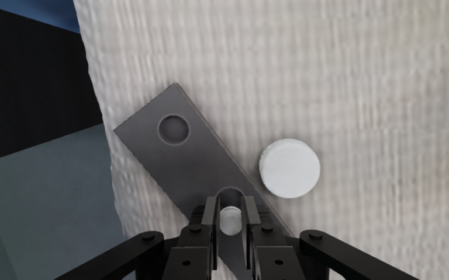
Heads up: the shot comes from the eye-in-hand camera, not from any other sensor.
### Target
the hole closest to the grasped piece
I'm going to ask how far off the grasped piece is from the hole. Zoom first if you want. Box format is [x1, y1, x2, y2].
[180, 160, 280, 260]
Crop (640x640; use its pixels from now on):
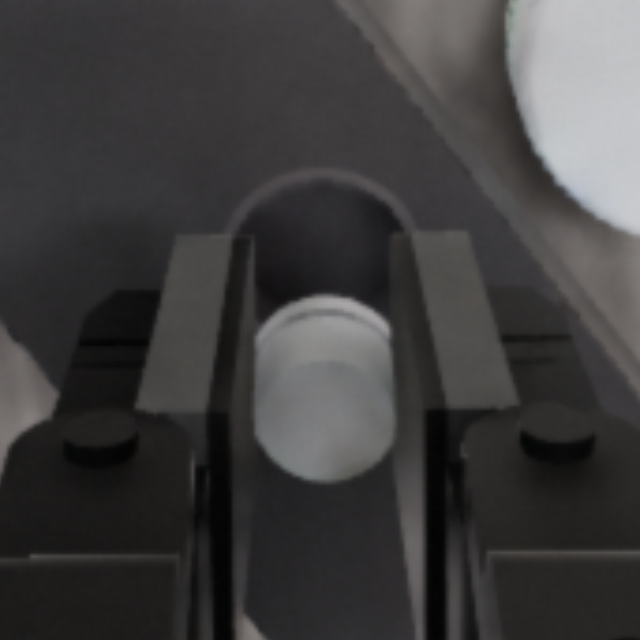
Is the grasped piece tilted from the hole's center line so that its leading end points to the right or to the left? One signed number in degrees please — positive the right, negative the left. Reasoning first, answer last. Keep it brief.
Leading end at x=325, y=364
10 mm back along its center line: x=325, y=420
If it were straight, that would be at x=326, y=419
The difference has a component of 0.4 px to the left
At about 11.45 px/mm, that's 0.4 / 11.45 = 0.0 mm
Its back end leans asin(0.0 / 10) = 0° that way
So: 0
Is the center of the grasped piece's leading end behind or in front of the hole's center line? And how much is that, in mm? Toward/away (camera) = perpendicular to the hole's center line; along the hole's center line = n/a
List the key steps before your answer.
Leading end at x=325, y=364, hole at x=321, y=262
Gap along the axis ≈ 15.9 mm
Pushed straight in, it lands at x=325, y=288
Its miss has a component of 25.1 px away from the viewer
Scale that way ≈ 9.07 px/mm
Offset = 25.1 / 9.07 = 2.8 mm
So: 2.8 mm behind
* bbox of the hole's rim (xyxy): [230, 179, 411, 343]
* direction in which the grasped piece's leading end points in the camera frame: [0.02, -0.22, 0.97]
